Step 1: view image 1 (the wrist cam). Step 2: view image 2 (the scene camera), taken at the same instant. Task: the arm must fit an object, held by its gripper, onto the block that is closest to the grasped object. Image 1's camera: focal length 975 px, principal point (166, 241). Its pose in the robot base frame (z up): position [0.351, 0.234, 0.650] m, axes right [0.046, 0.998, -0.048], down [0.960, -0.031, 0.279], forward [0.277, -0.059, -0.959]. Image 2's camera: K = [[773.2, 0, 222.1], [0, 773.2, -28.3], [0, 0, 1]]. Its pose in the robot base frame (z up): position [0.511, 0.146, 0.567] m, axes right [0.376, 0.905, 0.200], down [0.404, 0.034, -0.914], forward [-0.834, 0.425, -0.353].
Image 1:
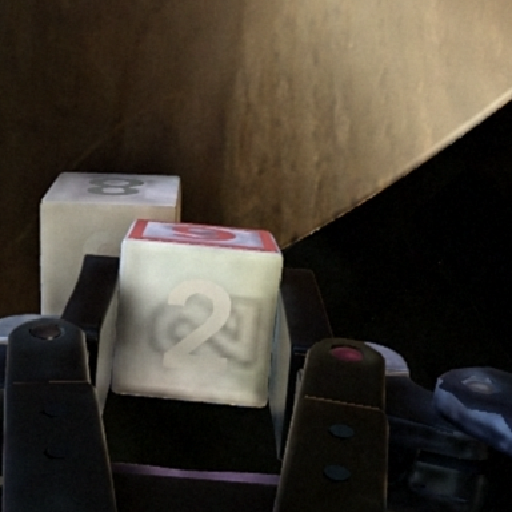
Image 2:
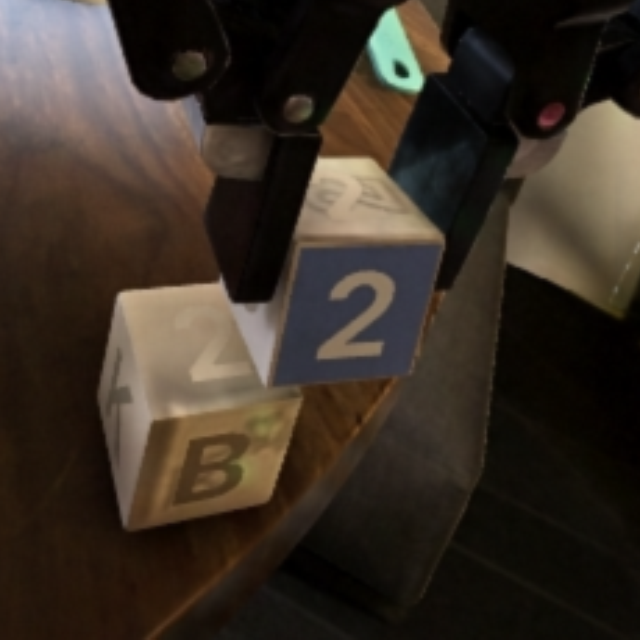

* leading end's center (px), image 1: (196, 293)
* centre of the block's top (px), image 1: (107, 268)
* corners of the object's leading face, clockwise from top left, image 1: (133, 217), (272, 230), (258, 367), (121, 353)
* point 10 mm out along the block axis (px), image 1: (102, 283)
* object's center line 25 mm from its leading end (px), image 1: (195, 319)
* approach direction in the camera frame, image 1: [0.05, -0.28, 0.96]
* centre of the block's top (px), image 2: (206, 340)
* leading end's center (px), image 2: (309, 327)
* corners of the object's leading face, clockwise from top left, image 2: (216, 282), (344, 277), (413, 378), (264, 392)
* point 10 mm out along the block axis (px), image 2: (217, 300)
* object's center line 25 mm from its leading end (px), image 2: (334, 214)
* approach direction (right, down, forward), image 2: [-0.20, 0.91, 0.35]
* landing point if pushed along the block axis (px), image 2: (304, 343)
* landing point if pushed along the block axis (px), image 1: (196, 287)
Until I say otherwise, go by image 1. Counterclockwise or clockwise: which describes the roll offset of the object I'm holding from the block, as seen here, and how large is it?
Clockwise, 4°.
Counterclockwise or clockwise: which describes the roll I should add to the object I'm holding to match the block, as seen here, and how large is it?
Counterclockwise, 4°.
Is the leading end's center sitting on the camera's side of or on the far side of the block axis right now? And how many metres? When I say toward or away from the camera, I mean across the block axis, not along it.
far side, 0.0001 m
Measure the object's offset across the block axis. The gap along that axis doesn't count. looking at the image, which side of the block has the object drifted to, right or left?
right
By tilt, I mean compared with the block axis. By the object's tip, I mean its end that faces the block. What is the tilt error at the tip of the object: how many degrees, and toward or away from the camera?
8° away from the camera
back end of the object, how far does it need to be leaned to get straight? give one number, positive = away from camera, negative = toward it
+8°
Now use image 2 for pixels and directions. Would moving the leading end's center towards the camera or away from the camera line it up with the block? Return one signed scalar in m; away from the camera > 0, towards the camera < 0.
-0.0080
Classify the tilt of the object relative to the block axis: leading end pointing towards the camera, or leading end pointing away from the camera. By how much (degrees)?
towards, 7°
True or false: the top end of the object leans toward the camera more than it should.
False
